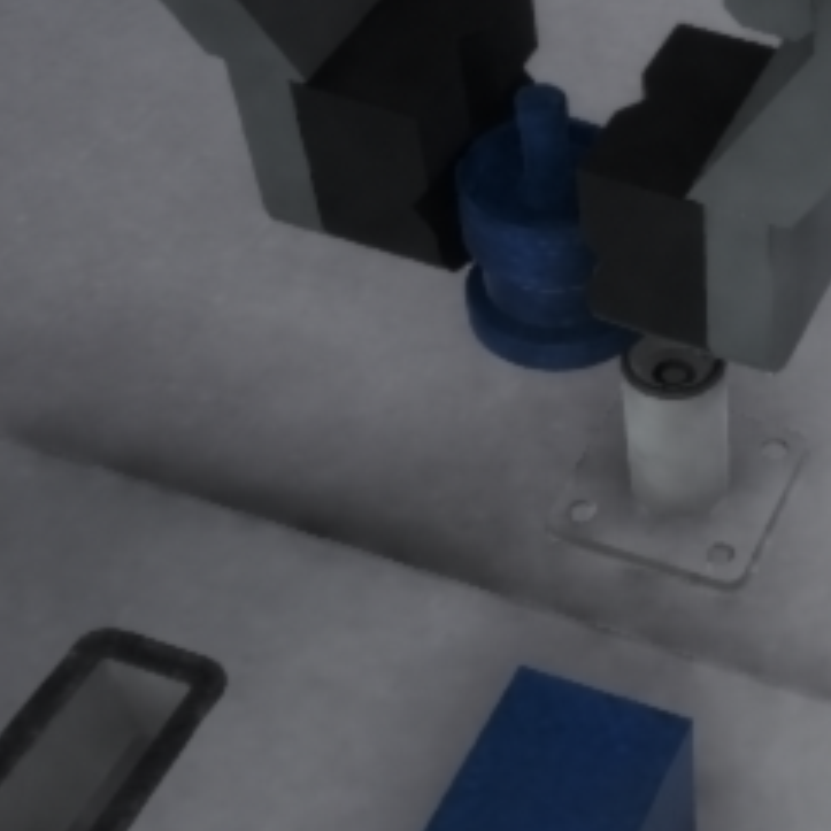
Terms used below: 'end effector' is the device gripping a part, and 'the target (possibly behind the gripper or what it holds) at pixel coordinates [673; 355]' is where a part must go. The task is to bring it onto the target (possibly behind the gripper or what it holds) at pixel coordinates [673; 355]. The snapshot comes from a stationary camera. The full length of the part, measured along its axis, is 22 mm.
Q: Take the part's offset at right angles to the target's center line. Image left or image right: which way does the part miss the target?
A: Image left
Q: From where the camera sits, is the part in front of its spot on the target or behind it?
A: behind
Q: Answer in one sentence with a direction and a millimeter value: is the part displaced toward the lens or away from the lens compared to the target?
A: It is displaced 5.6 mm away from the lens.
